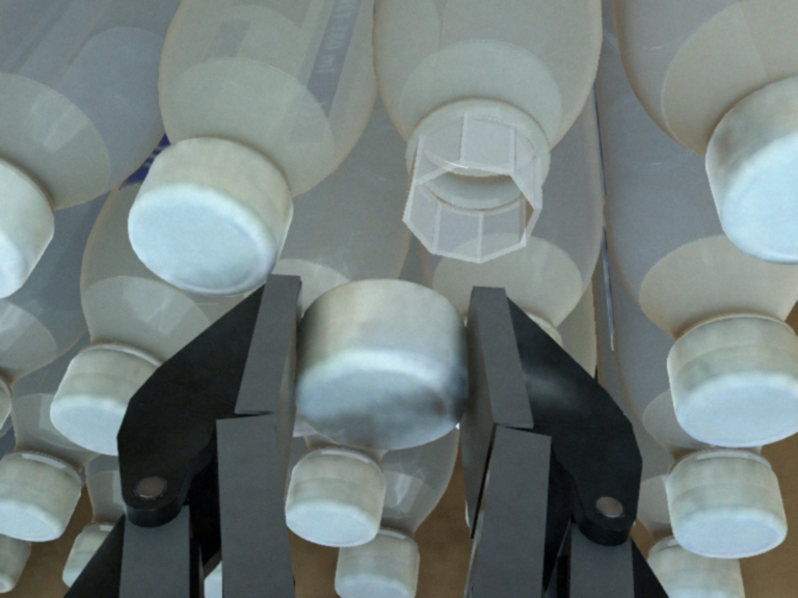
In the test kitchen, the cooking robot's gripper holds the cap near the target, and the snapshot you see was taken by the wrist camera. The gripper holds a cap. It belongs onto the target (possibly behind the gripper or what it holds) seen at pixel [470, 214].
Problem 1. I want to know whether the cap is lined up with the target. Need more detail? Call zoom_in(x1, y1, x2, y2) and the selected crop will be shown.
zoom_in(280, 90, 680, 490)
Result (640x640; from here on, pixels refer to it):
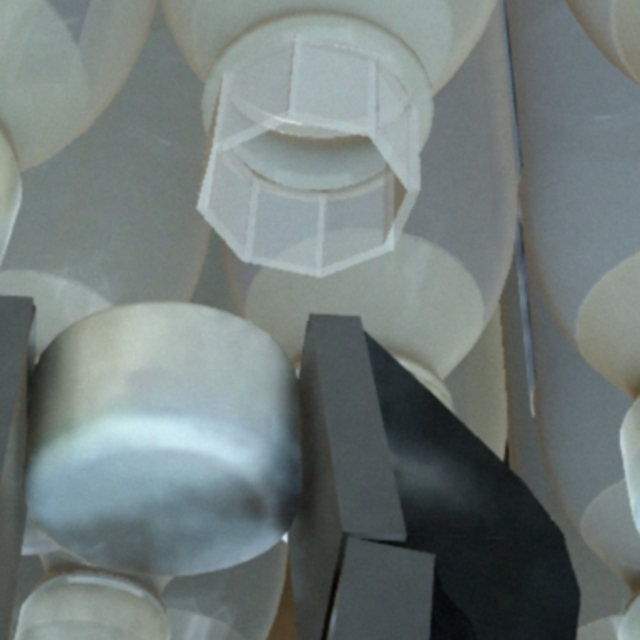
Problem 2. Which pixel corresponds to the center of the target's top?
(306, 199)
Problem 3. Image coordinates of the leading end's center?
(165, 387)
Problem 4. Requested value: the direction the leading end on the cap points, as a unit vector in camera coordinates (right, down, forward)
[0.01, -0.76, 0.65]
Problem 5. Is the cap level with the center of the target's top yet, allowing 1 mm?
no
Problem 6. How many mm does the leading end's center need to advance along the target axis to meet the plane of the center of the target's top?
18 mm
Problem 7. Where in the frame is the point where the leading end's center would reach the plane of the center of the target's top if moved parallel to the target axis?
(182, 283)
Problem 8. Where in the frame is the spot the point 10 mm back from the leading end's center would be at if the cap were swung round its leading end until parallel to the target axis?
(155, 454)
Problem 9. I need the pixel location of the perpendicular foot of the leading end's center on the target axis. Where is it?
(298, 306)
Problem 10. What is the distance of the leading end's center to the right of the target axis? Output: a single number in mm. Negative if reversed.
-14
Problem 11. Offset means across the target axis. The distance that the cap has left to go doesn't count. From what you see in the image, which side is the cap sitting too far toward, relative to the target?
The left
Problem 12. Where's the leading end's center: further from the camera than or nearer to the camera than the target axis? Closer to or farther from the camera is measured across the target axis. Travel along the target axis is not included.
further
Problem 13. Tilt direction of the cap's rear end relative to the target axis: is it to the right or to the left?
right
